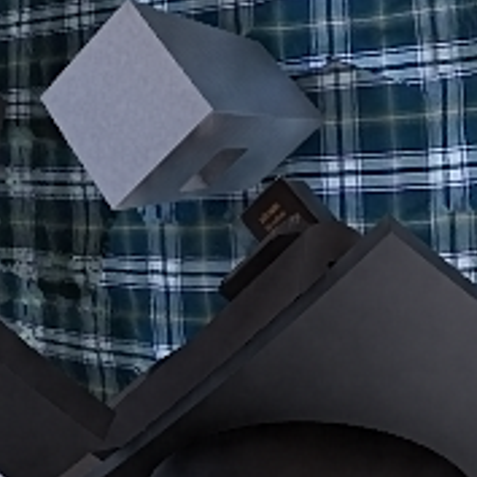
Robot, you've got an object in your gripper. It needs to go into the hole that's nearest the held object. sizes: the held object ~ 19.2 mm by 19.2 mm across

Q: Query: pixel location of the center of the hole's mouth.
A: x=214, y=169
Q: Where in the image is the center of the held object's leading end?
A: x=270, y=196
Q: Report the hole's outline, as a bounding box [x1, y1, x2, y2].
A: [176, 148, 249, 192]
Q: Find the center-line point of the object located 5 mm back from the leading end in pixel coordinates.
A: x=279, y=208
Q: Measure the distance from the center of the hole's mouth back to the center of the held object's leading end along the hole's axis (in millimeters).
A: 16.4 mm
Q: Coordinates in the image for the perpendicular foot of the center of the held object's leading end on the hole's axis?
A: x=246, y=211
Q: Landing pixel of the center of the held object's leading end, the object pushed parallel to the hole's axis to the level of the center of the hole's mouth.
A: x=237, y=156
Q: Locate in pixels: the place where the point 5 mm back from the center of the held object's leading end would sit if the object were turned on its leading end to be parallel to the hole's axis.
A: x=280, y=208
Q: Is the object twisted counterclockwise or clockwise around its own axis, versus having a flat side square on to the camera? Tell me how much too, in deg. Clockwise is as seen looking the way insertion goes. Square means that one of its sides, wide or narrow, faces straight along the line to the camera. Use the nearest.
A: Counterclockwise, 20 degrees
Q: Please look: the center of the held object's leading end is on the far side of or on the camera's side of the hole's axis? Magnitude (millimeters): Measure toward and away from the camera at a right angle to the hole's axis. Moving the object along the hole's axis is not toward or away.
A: Hard to tell from this view: probably between 1.0 mm to the far side and 14.0 mm to the far side. A closer look or another angle would help.
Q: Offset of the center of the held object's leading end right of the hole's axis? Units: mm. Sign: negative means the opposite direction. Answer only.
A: +8.4
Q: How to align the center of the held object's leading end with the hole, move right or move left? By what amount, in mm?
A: Left, 8.4 mm
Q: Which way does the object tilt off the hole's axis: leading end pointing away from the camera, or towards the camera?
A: Away
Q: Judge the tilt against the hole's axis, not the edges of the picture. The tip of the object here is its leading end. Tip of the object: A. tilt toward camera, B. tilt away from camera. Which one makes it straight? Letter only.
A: A
